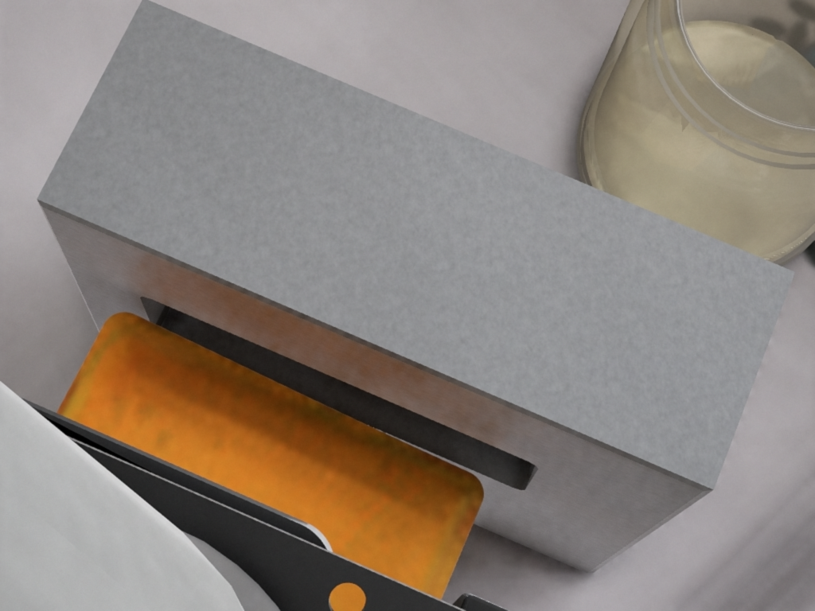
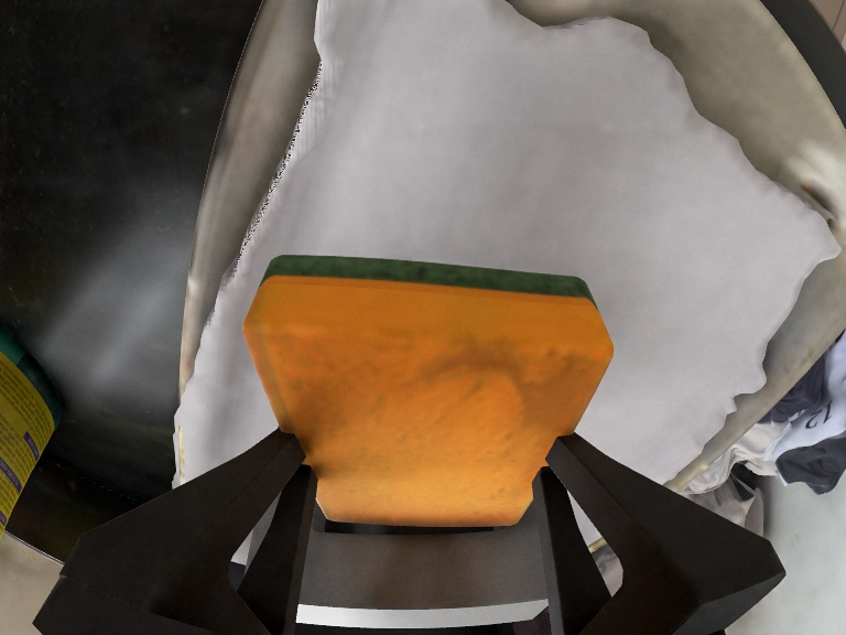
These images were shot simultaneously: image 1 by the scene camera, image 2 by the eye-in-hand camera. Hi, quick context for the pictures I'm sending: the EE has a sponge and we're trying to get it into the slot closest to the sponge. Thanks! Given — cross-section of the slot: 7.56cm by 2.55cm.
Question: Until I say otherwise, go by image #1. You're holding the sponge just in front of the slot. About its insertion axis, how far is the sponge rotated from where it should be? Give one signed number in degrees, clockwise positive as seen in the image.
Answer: +2°
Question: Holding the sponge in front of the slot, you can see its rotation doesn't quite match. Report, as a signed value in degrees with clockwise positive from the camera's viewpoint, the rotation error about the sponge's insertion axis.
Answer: +2 degrees
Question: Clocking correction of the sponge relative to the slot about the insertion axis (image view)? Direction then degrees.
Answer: CCW 2 deg
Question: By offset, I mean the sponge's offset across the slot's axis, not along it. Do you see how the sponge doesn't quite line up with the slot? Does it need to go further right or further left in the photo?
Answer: It needs to go further right.
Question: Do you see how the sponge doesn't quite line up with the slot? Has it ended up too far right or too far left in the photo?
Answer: It's ended up too far left.
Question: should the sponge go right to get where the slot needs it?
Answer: yes
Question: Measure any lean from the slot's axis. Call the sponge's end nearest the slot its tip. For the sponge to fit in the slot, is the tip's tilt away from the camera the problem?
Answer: Yes
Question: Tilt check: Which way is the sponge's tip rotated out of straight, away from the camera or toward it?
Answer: The tip is rotated 7° away from the camera.
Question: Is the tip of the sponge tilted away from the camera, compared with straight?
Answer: Yes
